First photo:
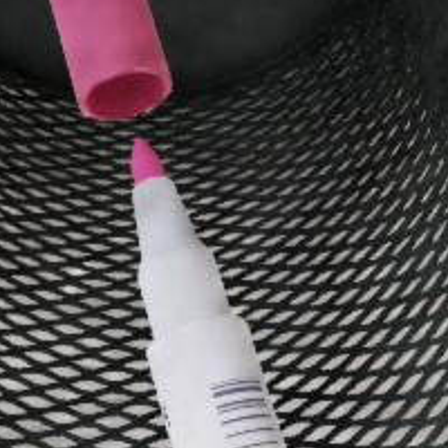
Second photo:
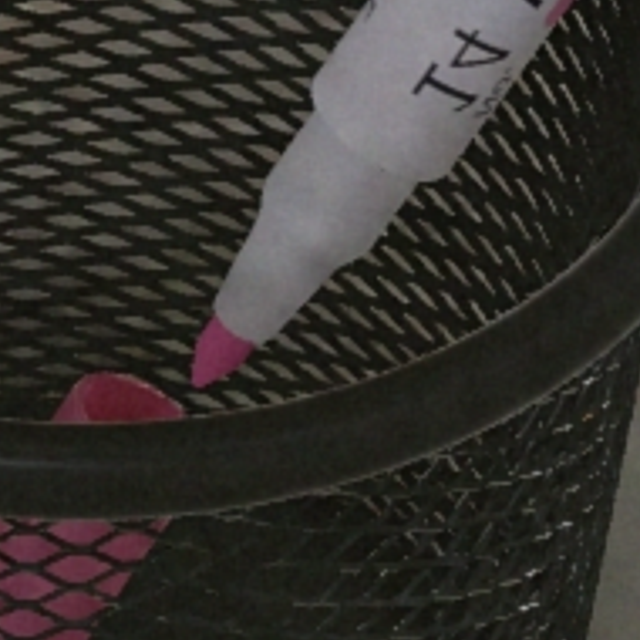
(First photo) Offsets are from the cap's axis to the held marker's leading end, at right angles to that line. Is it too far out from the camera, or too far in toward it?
Too far out from the camera, 1.6 mm.
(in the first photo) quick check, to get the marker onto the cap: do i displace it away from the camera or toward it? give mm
toward the camera, 1.6 mm
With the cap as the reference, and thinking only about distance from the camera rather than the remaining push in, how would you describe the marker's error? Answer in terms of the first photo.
Further from the camera than the target
